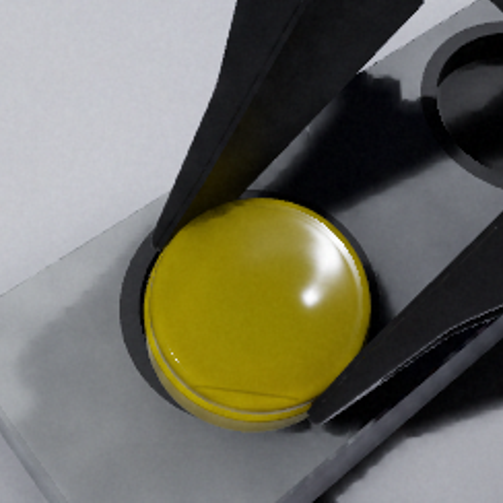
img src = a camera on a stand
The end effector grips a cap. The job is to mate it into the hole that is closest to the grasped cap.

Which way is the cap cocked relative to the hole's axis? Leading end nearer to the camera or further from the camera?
further
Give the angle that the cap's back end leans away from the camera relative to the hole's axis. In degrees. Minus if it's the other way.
-7
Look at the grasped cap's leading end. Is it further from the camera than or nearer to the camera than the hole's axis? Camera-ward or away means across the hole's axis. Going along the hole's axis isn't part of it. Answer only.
nearer
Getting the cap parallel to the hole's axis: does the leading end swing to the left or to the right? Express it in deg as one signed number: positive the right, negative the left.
4
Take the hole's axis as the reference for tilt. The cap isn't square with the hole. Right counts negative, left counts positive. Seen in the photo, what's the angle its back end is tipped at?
-4°
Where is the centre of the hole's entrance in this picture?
(252, 299)
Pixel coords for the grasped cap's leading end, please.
(254, 323)
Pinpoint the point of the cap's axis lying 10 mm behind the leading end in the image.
(260, 307)
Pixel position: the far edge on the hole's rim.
(262, 205)
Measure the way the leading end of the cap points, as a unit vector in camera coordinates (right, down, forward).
[-0.22, 0.49, 0.85]
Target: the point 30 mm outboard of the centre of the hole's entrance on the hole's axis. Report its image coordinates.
(259, 223)
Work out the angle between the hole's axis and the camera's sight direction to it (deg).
26
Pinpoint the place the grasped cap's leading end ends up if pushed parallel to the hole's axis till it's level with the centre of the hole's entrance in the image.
(253, 332)
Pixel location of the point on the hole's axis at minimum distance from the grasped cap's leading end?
(253, 290)
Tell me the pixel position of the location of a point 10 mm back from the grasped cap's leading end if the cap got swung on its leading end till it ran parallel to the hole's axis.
(256, 300)
